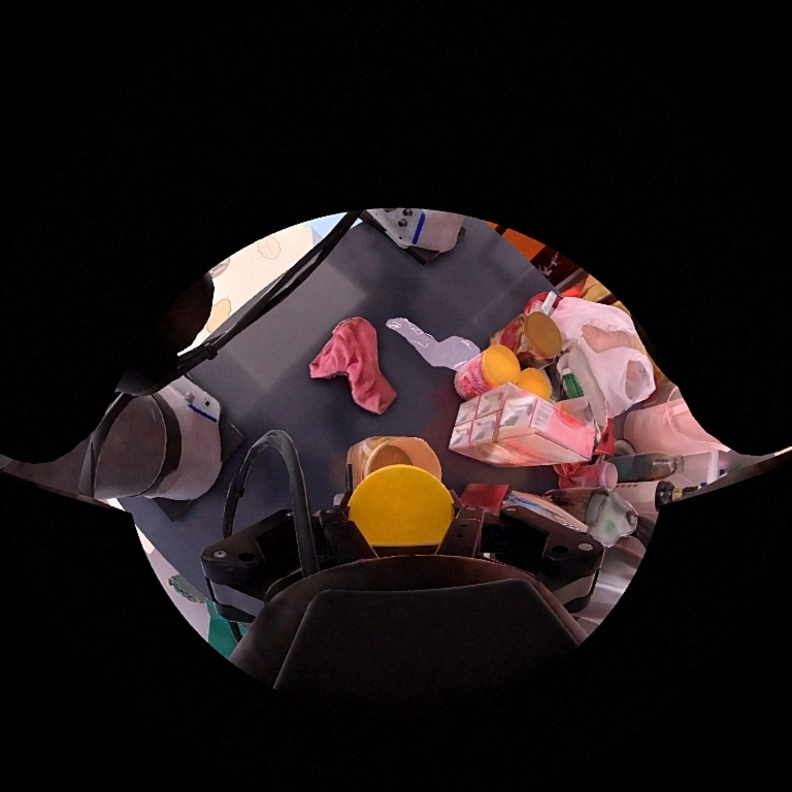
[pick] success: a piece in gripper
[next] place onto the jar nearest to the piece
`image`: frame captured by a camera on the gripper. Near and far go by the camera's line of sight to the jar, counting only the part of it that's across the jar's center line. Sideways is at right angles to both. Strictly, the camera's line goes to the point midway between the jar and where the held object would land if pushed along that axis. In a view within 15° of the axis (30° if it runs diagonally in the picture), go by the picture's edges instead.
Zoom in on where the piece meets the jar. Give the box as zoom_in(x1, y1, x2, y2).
zoom_in(240, 420, 500, 680)
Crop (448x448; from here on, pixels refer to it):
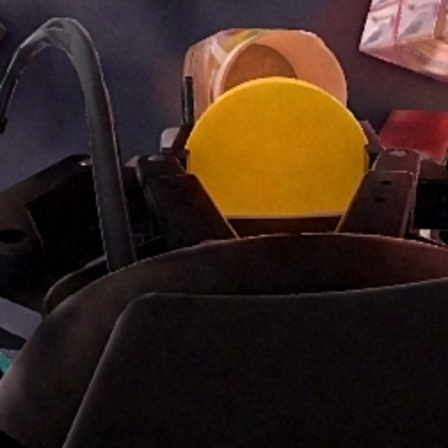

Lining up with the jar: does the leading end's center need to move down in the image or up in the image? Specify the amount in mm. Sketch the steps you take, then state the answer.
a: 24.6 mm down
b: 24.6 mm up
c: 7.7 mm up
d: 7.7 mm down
Leading end at (276, 162), jar at (285, 96)
Gap along the axis ≈ 28.9 mm
Pushed straight on, it lands at (255, 151)
Its miss has a component of 61.6 px down in the image
Scale that way ≈ 2.5 px/mm
Offset = 61.6 / 2.5 = 24.6 mm
=> b

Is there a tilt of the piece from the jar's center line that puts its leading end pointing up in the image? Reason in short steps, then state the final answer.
Leading end at (276, 162)
10 mm back along its center line: (277, 170)
If it were straight, that would be at (285, 167)
The difference has a component of 4.9 px down in the image
At about 3.08 px/mm, that's 4.9 / 3.08 = 1.6 mm
Its back end leans asin(1.6 / 10) = 9° that way, so its leading end points up in the image
=> Yes

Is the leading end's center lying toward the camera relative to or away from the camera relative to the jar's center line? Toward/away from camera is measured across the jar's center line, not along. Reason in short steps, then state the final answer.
Leading end at (276, 162), jar at (285, 96)
Gap along the axis ≈ 28.9 mm
Pushed straight on, it lands at (255, 151)
Its miss has a component of 13.8 px toward the camera
Scale that way ≈ 2.43 px/mm
Offset = 13.8 / 2.43 = 5.7 mm
=> Toward

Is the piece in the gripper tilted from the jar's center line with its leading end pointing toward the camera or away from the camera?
Away

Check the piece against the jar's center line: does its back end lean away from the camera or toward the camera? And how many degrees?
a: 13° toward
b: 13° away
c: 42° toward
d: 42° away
a
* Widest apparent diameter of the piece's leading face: 174 px
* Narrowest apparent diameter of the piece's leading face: 163 px
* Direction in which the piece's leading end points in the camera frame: [-0.01, 0.16, 0.99]
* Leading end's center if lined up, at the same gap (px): (311, 98)
